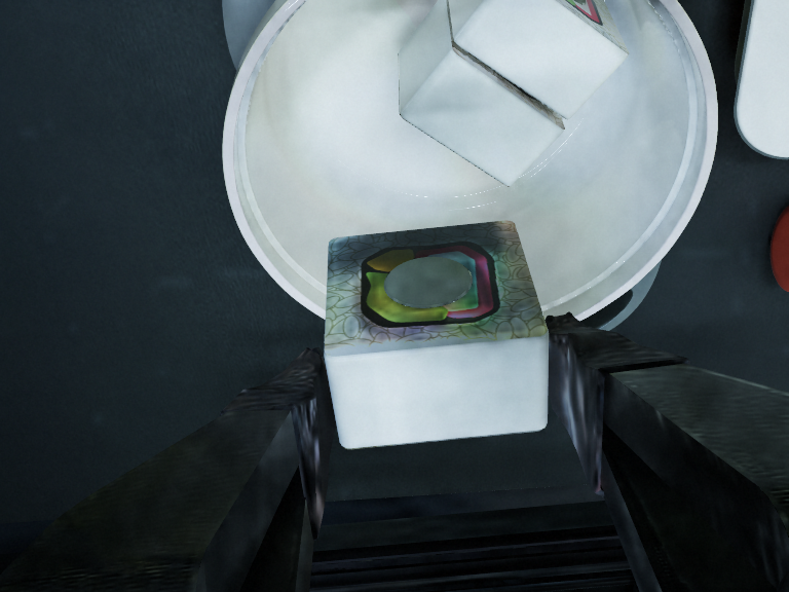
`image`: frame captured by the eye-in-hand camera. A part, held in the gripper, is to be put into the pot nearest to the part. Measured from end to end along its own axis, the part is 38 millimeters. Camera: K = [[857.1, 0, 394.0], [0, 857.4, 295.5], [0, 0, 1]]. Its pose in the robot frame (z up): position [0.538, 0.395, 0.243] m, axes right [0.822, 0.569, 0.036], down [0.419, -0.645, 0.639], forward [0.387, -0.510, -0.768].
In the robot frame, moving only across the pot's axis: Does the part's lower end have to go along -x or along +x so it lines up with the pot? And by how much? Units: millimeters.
+x, 10.4 mm
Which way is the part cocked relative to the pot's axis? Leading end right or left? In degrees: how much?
Left, 1°
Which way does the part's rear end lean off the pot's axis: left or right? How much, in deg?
Right, 1°
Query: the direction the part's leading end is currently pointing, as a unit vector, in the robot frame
[0.04, -0.07, -1.00]
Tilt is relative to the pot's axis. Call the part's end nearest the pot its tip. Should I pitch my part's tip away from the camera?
No.
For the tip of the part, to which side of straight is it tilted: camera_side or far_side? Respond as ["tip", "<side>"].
["tip", "far_side"]
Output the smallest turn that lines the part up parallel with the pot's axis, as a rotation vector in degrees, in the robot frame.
[4, 2, 0]
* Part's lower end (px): (424, 272)
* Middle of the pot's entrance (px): (469, 174)
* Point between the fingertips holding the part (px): (434, 350)
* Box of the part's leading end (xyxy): [328, 218, 515, 323]
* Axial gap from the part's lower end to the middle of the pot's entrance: 37.0 mm
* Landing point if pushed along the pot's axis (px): (415, 176)
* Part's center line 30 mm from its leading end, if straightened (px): (435, 377)
